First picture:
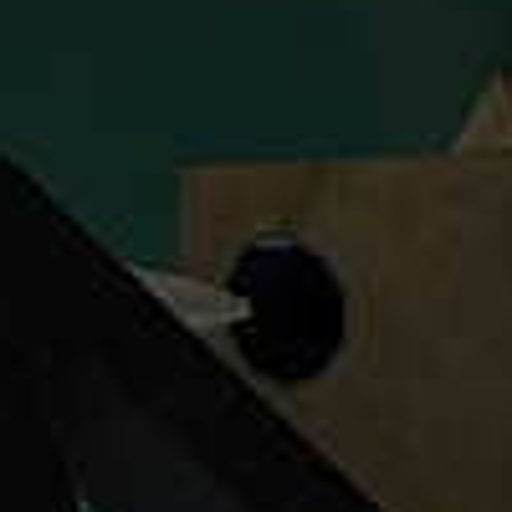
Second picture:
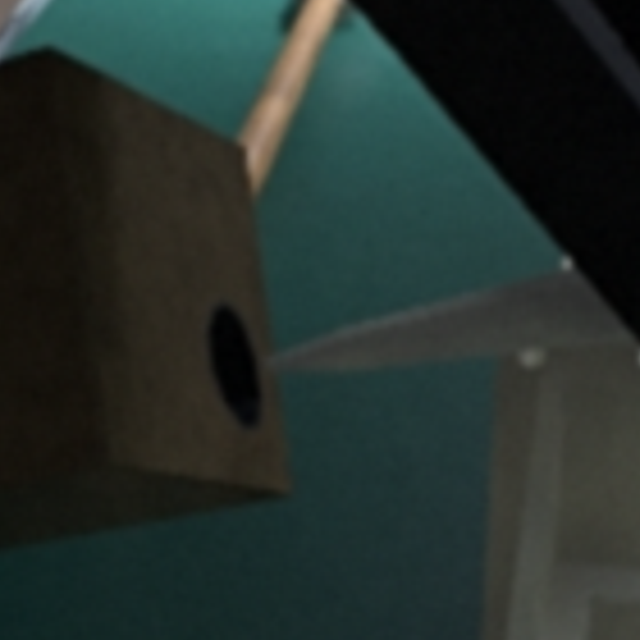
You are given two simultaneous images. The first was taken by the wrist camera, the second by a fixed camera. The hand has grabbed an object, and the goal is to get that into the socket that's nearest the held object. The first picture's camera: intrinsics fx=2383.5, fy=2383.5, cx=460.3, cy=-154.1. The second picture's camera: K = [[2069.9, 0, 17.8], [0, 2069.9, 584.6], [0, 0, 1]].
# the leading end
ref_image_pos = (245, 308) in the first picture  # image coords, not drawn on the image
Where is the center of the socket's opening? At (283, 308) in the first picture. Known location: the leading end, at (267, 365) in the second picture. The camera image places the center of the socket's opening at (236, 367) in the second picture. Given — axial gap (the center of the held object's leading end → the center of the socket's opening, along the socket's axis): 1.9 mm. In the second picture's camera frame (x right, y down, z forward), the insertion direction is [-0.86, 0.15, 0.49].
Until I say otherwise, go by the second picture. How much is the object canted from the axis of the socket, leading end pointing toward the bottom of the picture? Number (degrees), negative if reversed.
-1
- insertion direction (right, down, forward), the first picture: [0.48, 0.18, 0.86]
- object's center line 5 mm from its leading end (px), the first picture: (198, 305)
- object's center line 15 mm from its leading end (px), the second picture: (459, 327)
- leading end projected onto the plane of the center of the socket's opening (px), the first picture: (261, 308)
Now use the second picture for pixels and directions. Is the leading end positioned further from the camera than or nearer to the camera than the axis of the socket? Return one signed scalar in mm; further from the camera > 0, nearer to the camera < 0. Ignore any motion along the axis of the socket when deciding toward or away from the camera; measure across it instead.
2
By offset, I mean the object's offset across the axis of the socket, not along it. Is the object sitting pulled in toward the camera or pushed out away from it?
Pushed out away from the camera, 2 mm.
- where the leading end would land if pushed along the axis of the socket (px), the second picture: (244, 370)
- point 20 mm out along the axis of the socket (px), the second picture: (491, 311)
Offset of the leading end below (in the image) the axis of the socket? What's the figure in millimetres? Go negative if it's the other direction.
0
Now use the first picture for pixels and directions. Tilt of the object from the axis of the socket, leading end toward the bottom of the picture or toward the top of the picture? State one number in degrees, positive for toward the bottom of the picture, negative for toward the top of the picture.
1
